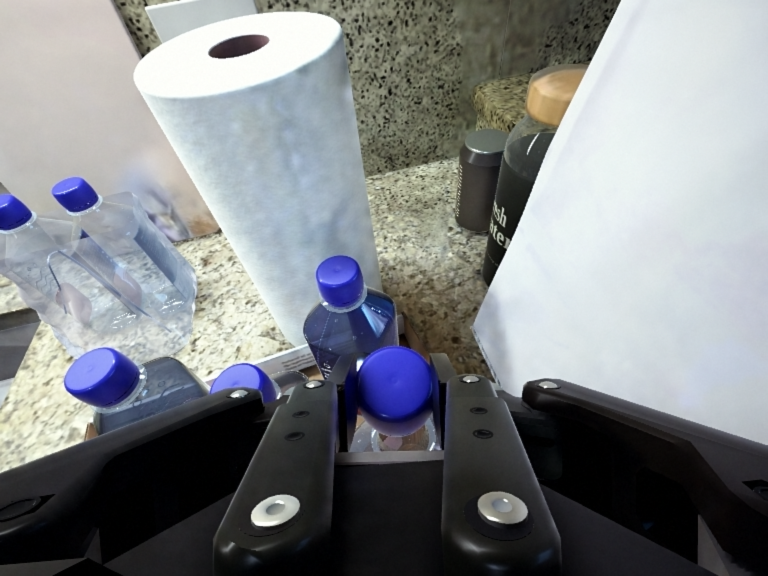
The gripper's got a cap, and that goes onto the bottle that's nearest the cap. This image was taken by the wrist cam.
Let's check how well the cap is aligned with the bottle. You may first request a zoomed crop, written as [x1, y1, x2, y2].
[320, 340, 460, 480]
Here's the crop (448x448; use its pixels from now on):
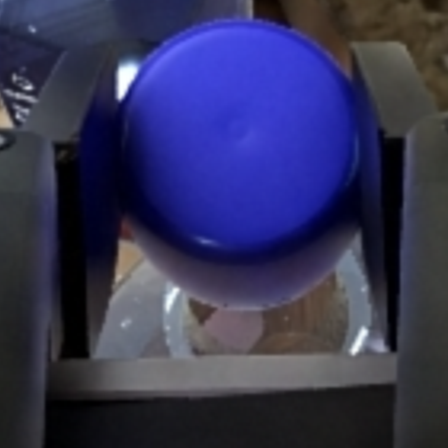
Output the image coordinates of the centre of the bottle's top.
(259, 270)
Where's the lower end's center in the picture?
(244, 192)
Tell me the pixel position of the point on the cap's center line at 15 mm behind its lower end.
(240, 150)
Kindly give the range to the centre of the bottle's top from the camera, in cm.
18.0 cm
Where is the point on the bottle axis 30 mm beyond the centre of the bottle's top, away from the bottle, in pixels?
(245, 191)
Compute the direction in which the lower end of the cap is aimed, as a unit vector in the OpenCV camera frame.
[0.06, 0.58, 0.81]
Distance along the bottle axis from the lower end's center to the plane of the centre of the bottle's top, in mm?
30.0 mm
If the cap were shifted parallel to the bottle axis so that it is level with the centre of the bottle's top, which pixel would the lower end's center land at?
(258, 270)
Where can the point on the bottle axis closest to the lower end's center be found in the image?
(245, 191)
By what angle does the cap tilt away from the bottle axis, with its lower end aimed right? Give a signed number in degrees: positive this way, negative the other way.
-1.3
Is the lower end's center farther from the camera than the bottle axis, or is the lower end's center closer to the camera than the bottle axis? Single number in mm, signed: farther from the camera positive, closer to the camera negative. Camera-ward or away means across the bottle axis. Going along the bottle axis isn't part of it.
0.0
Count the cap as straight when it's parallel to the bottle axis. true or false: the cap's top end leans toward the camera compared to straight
true
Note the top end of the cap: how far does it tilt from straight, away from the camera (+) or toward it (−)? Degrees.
-3.8°
